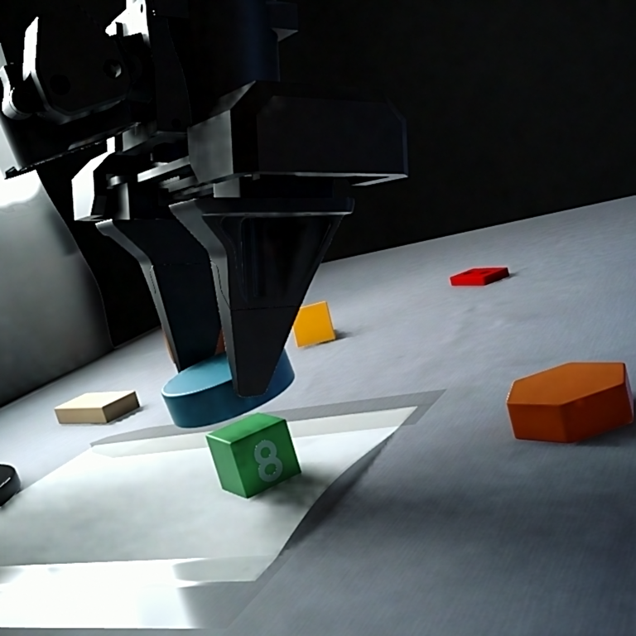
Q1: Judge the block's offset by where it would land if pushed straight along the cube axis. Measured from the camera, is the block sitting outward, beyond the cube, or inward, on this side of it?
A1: Inward

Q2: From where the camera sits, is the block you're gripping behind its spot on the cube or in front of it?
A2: In front

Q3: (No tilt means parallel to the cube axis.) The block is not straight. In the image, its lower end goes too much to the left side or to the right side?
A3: right

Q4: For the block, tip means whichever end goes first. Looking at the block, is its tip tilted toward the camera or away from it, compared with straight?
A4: away
